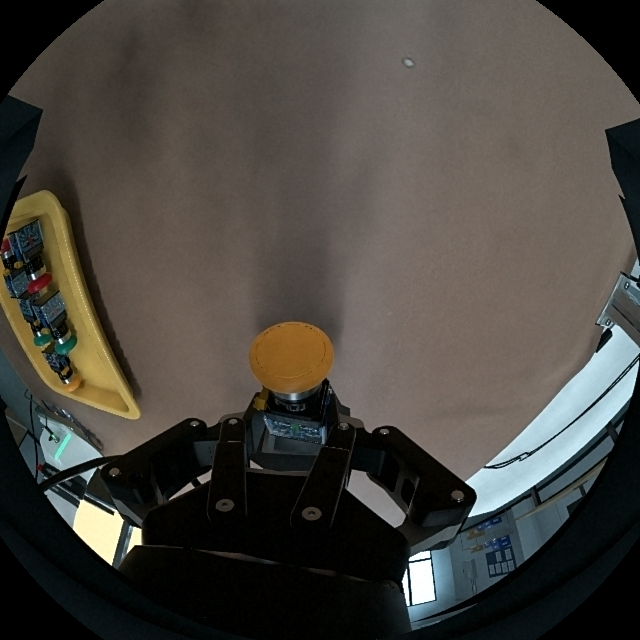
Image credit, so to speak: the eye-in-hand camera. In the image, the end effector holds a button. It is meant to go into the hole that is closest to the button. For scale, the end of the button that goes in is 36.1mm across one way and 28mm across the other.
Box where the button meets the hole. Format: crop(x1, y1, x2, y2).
crop(240, 290, 430, 480)
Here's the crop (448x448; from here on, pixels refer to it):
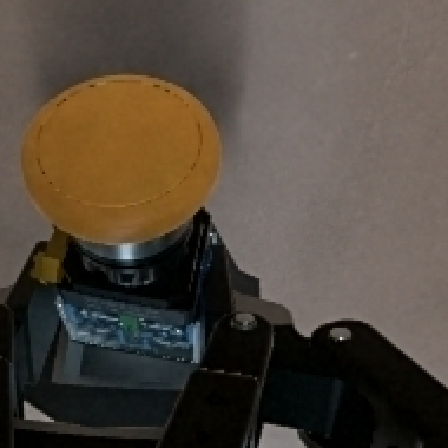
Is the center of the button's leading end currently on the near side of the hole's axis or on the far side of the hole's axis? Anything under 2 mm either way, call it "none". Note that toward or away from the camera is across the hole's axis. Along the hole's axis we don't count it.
none
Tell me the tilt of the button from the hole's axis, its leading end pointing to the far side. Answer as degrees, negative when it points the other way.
8
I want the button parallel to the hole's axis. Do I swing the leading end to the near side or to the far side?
near side
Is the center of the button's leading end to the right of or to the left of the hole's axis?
right
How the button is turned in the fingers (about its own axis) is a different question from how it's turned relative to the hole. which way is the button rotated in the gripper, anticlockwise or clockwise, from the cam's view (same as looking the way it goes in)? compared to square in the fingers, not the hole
clockwise
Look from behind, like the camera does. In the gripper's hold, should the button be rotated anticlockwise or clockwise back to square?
It should be rotated anticlockwise by 10 degrees.
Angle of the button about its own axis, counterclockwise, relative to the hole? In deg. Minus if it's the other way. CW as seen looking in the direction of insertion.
-9
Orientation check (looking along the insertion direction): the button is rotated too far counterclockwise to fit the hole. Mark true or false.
False
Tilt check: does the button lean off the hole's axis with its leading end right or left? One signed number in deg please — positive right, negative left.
1
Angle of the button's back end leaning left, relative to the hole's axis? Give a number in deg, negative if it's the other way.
1
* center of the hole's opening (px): [137, 333]
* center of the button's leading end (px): [145, 310]
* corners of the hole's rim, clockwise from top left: [78, 286], [207, 290], [205, 382], [62, 376]
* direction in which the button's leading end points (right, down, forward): [0.01, 0.72, 0.69]
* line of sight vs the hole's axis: 31°
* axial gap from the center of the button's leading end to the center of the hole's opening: 10.8 mm
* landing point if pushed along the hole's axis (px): [147, 330]
